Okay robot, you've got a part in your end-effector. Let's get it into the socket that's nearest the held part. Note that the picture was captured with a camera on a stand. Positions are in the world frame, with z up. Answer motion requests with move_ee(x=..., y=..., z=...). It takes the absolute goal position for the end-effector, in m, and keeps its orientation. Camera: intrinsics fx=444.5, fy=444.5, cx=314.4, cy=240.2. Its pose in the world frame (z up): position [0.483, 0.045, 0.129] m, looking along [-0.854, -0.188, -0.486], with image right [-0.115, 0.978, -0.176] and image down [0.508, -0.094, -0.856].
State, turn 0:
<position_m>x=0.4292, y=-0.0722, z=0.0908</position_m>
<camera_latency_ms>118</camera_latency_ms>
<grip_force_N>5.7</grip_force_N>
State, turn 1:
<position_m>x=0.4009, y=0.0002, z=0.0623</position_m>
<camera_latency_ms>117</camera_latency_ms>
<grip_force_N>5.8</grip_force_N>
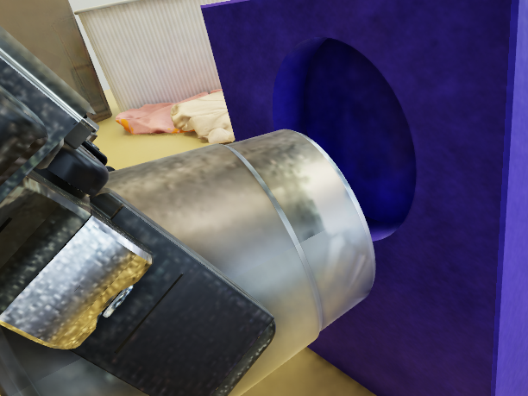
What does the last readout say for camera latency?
117 ms
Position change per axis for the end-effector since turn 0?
x=-0.0283, y=0.0724, z=-0.0285
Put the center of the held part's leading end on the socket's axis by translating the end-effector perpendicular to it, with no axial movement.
move_ee(x=0.4018, y=0.0012, z=0.0789)
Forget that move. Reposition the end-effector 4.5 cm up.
move_ee(x=0.4009, y=0.0002, z=0.1073)
